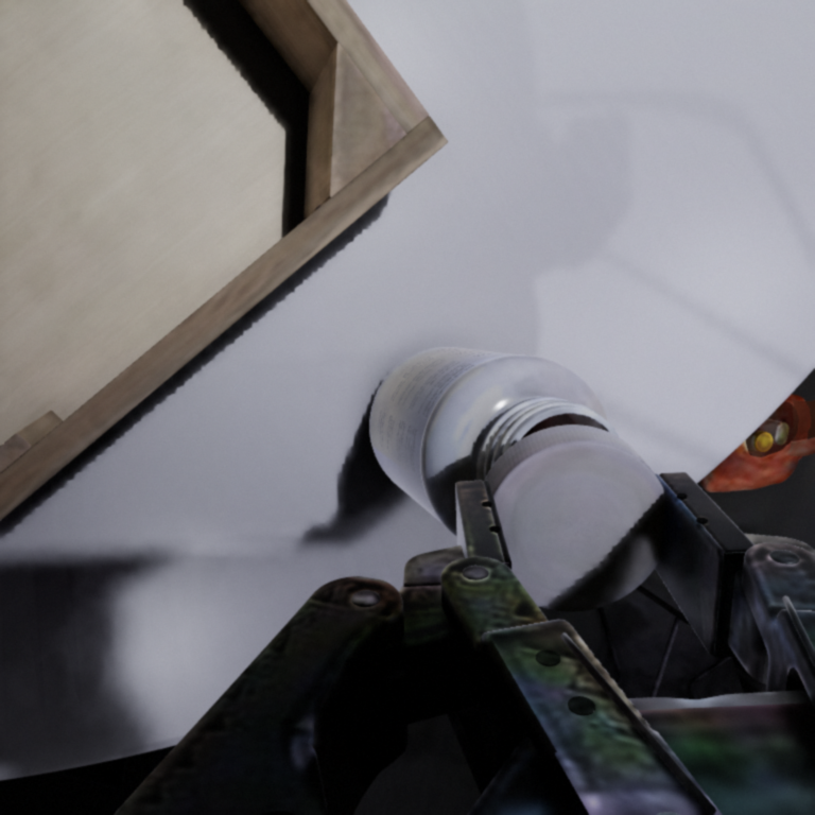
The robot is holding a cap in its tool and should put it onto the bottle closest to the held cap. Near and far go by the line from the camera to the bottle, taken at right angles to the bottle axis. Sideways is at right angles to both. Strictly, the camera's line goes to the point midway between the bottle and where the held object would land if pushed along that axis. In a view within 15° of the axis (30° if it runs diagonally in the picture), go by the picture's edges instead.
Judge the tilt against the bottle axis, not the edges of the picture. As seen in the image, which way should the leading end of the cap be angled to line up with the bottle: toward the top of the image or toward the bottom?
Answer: bottom

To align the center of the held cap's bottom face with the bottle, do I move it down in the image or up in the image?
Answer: up

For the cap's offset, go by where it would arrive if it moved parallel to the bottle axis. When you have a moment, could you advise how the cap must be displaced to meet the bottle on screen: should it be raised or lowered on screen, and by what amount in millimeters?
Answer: Raised, 6.8 mm

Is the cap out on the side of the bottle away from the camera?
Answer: No

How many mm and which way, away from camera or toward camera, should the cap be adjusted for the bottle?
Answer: 4.2 mm away from the camera.

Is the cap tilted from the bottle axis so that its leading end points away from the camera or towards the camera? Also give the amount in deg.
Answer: 9° away

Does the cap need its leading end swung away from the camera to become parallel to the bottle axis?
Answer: no
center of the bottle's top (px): [566, 476]
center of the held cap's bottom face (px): [566, 509]
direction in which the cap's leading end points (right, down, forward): [-0.02, -0.29, 0.96]
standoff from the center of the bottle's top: 1.33 cm
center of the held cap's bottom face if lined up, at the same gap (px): [594, 489]
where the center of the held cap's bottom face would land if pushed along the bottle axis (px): [540, 495]
